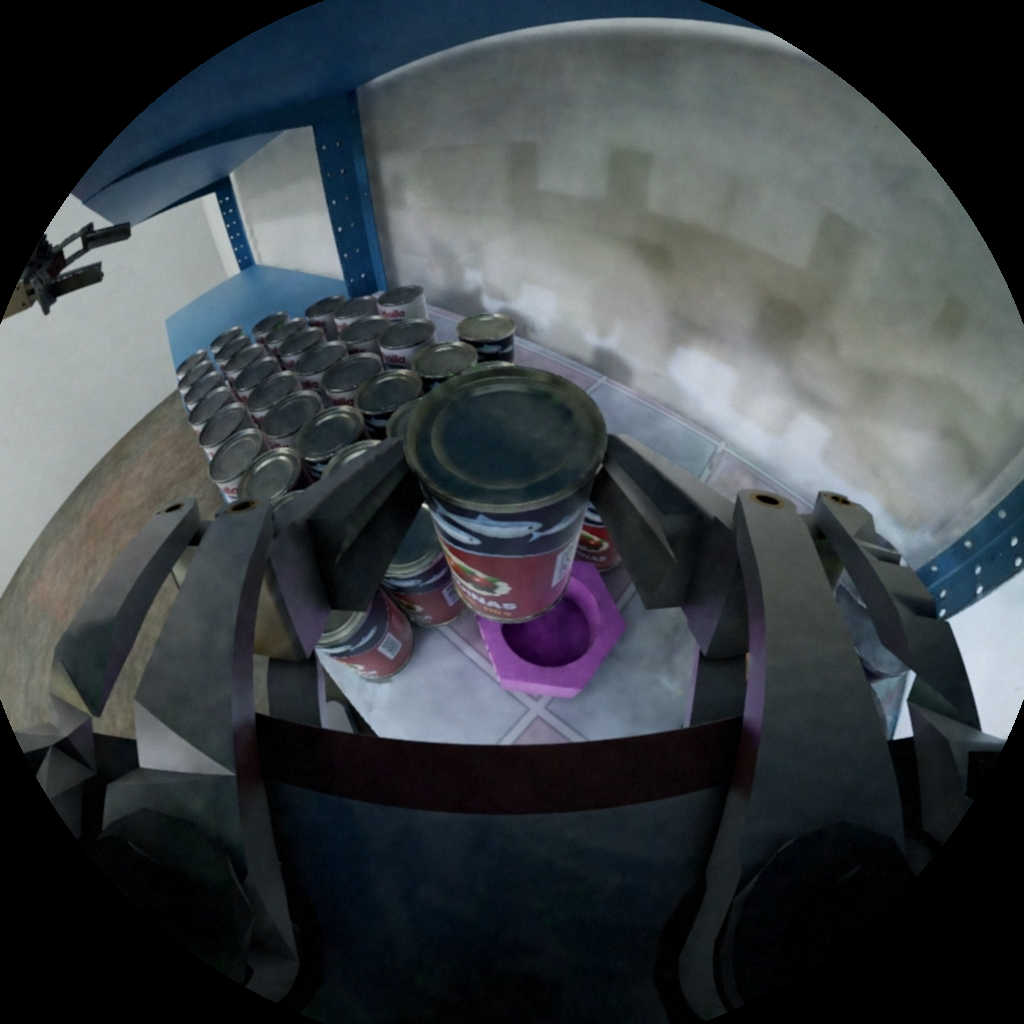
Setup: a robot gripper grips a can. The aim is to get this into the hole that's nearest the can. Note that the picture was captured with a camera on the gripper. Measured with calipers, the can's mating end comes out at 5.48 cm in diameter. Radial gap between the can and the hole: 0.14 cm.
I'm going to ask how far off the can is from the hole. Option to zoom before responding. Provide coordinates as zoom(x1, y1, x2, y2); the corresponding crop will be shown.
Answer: zoom(250, 300, 630, 680)
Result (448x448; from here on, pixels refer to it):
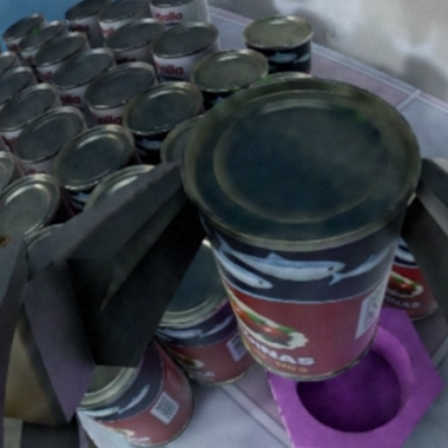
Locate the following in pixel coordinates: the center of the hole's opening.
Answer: [353, 374]
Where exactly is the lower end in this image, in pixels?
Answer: [308, 314]
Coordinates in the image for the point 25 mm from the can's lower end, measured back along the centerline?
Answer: [306, 282]
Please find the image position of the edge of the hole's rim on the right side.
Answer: [413, 378]
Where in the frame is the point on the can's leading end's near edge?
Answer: [299, 381]
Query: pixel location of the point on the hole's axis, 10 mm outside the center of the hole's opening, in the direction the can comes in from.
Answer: [355, 367]
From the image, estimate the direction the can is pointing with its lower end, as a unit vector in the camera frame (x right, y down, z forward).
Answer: [0.02, 0.56, 0.83]
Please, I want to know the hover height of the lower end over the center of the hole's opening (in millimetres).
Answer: 49.1
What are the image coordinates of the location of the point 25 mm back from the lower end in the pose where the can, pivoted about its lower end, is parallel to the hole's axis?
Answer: [307, 281]
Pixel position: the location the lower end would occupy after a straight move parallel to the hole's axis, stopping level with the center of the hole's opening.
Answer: [309, 358]
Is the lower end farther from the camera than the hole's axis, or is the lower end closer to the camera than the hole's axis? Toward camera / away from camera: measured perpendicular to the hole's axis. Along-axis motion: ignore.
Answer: farther
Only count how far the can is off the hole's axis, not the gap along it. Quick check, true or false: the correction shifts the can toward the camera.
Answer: True
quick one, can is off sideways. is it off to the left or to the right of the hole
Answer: to the left
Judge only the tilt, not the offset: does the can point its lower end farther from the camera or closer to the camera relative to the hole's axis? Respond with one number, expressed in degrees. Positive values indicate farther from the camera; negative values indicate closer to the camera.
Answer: 1
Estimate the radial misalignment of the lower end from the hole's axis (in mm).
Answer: 23.0
